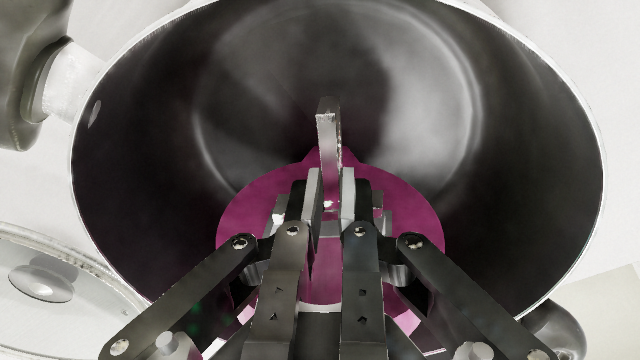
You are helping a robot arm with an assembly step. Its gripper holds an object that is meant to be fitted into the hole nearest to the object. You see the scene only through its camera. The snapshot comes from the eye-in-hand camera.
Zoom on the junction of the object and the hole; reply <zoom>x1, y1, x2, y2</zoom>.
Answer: <zoom>200, 90, 420, 310</zoom>
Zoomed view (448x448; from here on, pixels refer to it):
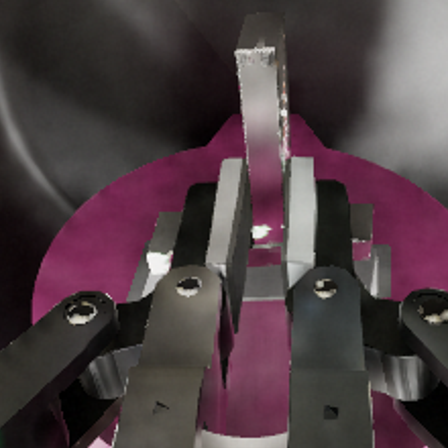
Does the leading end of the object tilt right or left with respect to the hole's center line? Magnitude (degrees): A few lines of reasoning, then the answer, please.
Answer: Leading end at (264, 249)
50 mm back along its center line: (246, 100)
If it were straight, that would be at (267, 85)
The difference has a component of 19.7 px left
At about 4.63 px/mm, that's 19.7 / 4.63 = 4.3 mm
Its rear end leans asin(4.3 / 50) = 5° that way, so its leading end points right
=> right, 5°
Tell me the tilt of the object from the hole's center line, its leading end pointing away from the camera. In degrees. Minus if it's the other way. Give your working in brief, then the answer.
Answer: If it were straight, the object would be seen about 46° from end-on
It's seen about 39° from end-on
Its rear end leans 46 - 39 = 7° towards the camera, so its leading end points away from the camera
=> 7
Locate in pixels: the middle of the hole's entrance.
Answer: (263, 272)
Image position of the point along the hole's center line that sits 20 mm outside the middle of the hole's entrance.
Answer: (264, 217)
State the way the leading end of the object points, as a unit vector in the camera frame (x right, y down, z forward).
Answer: [0.09, 0.70, 0.71]
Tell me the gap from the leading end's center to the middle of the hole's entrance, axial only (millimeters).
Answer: 8.8 mm
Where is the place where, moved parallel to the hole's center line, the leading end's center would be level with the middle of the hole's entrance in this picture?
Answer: (263, 272)
